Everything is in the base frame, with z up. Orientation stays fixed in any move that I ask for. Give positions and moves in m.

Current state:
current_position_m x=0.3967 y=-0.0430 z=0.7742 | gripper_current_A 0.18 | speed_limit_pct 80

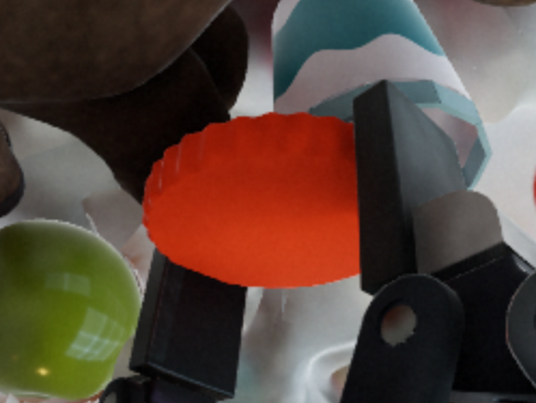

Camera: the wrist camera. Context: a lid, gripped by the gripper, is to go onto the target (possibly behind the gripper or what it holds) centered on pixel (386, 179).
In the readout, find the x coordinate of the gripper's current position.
0.3967
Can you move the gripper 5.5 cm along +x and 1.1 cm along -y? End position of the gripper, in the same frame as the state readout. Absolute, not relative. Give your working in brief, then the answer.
Now at x=0.3967 y=-0.0430 z=0.7742
Move by x=0.0550 y=-0.0110 z=0.0000
x: 0.3967 + 0.0550 = 0.4517
y: -0.0430 - 0.0110 = -0.0540
z: 0.7742 + 0.0000 = 0.7742
So: x=0.4517 y=-0.0540 z=0.7742
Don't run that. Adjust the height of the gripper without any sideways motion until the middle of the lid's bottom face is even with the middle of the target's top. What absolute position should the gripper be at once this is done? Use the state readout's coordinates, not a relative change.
x=0.3967 y=-0.0430 z=0.7698
